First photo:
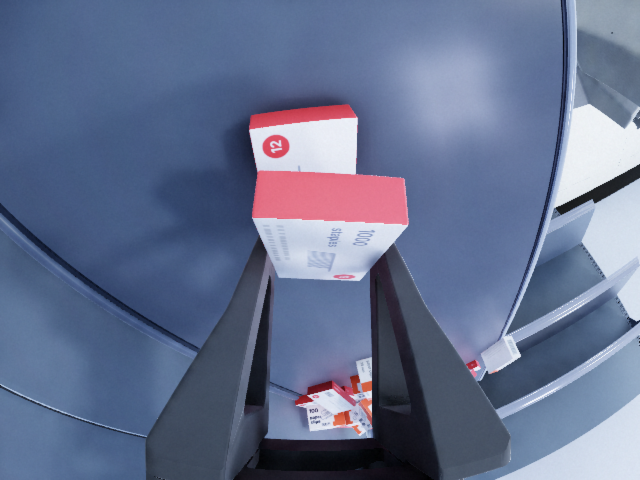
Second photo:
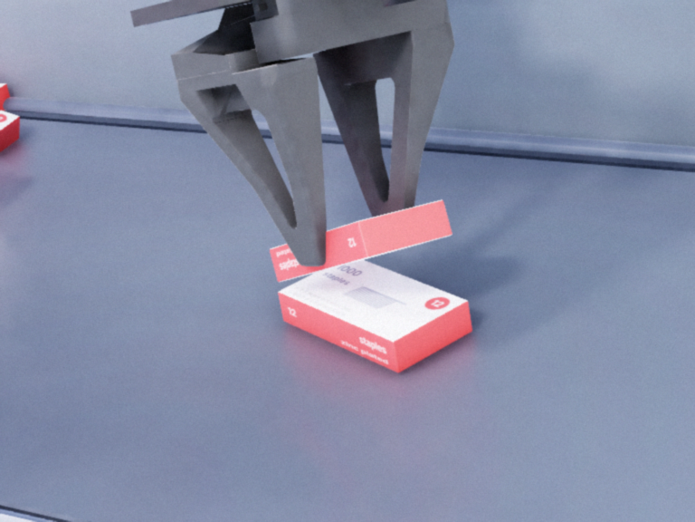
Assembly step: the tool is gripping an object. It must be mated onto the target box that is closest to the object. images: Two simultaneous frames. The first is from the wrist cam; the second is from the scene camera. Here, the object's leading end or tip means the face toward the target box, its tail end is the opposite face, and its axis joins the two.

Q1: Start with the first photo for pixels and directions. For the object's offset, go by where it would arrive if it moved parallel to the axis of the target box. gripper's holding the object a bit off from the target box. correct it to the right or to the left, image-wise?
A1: to the left
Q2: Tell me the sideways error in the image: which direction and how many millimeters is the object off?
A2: Right, 3.4 mm
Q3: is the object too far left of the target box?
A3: no
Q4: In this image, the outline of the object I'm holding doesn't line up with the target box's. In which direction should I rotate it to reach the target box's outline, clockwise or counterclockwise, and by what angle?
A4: Counterclockwise, 3.5°.
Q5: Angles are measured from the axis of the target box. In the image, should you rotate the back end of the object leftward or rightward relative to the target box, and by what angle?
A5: Rightward, 13.0°
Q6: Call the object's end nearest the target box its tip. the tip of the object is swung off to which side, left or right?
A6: right
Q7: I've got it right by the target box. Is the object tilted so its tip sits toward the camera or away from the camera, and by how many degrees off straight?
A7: Tip toward the camera, 23.7°
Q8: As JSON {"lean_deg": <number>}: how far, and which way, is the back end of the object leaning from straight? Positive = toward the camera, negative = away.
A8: {"lean_deg": -23.7}
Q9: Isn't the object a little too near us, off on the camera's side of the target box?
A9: Yes
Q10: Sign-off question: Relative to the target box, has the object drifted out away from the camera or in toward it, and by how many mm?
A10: In toward the camera, 2.9 mm
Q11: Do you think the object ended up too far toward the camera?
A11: Yes
